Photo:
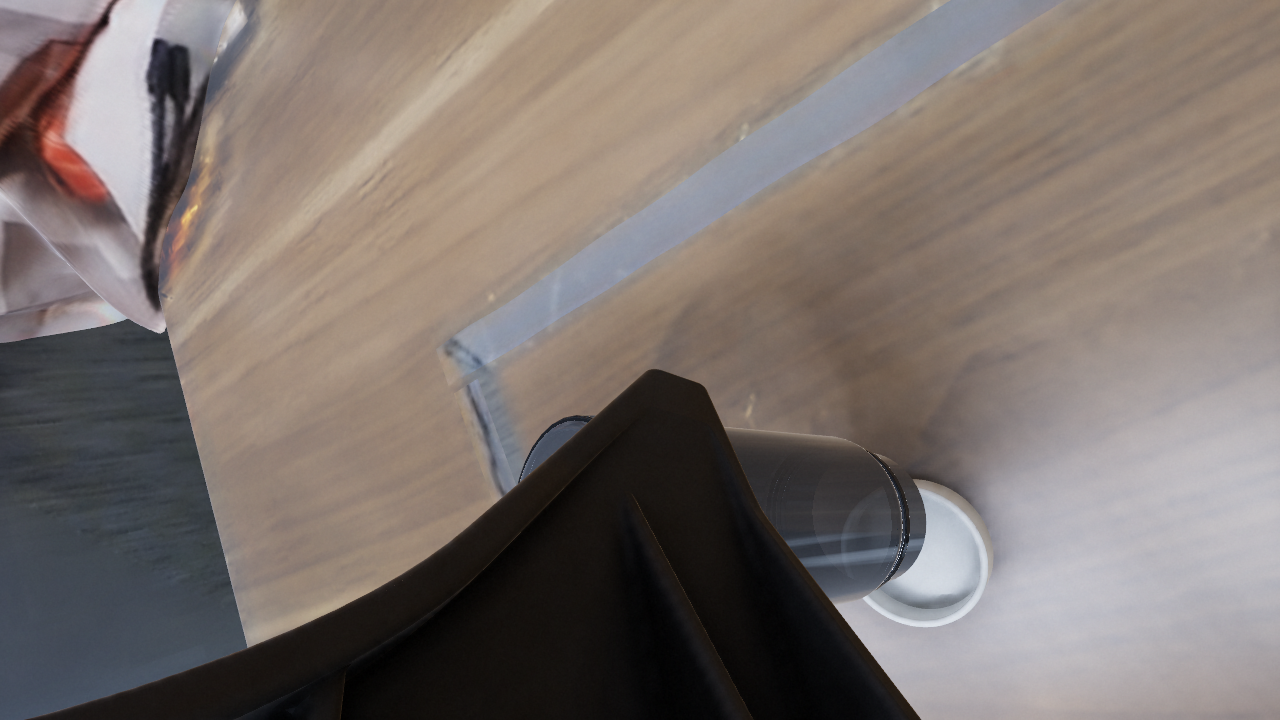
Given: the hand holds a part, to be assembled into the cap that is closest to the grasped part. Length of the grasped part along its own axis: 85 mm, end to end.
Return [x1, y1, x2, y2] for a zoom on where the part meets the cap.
[750, 330, 1130, 710]
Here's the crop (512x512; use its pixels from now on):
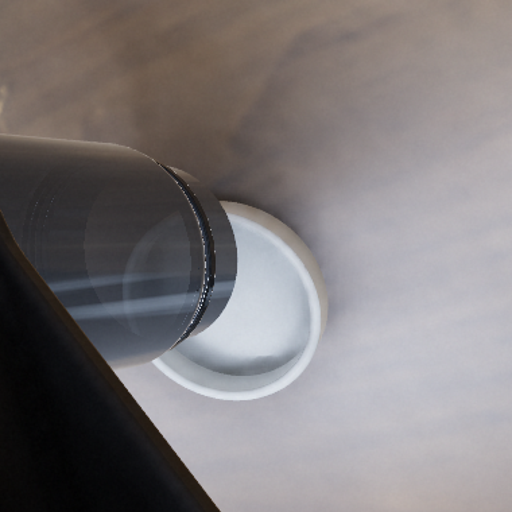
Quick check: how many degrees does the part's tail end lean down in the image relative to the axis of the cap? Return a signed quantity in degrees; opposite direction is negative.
-9
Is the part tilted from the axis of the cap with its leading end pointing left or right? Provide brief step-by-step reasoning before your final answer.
Leading end at (155, 251)
30 mm back along its center line: (47, 255)
If it were straight, that would be at (99, 296)
The difference has a component of 57.5 px left
At about 6.43 px/mm, that's 57.5 / 6.43 = 8.9 mm
Its tail end leans asin(8.9 / 30) = 17° that way, so its leading end points right
Final answer: right
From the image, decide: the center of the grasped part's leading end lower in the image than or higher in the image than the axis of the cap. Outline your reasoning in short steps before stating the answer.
Leading end at (155, 251), cap at (215, 305)
Gap along the axis ≈ 17.1 mm
Pushed straight in, it lands at (180, 231)
Its miss has a component of 68.7 px up in the image
Scale that way ≈ 5.25 px/mm
Offset = 68.7 / 5.25 = 13.1 mm
Final answer: higher
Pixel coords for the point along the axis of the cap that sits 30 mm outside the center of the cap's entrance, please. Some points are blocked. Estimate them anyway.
(173, 355)
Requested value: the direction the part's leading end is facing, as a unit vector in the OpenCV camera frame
[0.76, 0.12, 0.64]
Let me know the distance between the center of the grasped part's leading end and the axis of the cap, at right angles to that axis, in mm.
14.6 mm
